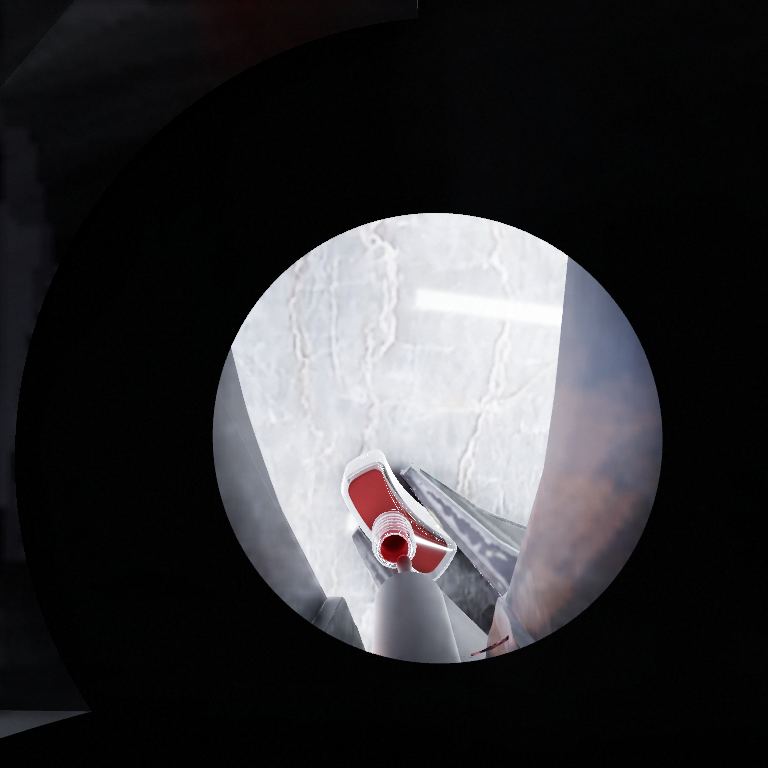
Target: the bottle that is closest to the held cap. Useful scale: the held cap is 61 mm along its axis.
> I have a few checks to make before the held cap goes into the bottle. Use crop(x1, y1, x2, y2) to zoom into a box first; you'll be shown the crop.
crop(350, 520, 470, 640)
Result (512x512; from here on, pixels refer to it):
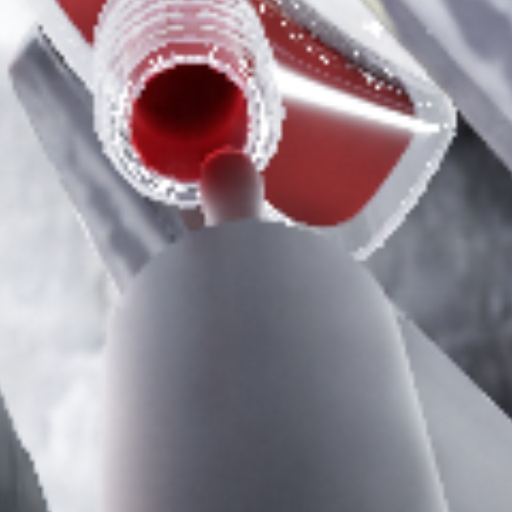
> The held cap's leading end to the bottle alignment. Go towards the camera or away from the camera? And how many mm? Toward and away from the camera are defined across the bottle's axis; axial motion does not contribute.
3.0 mm towards
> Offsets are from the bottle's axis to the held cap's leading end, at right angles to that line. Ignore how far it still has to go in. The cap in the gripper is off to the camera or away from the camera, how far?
Away from the camera, 3.0 mm.
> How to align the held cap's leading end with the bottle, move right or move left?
left
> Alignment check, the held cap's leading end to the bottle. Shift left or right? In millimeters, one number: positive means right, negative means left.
-2.2
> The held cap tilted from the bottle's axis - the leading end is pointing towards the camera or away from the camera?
away
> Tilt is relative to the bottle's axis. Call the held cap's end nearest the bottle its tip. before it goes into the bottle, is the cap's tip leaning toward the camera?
no
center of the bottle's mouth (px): (189, 122)
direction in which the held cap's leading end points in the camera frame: [0.00, -0.02, 1.00]
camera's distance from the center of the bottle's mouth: 13.8 cm
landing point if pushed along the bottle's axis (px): (228, 166)
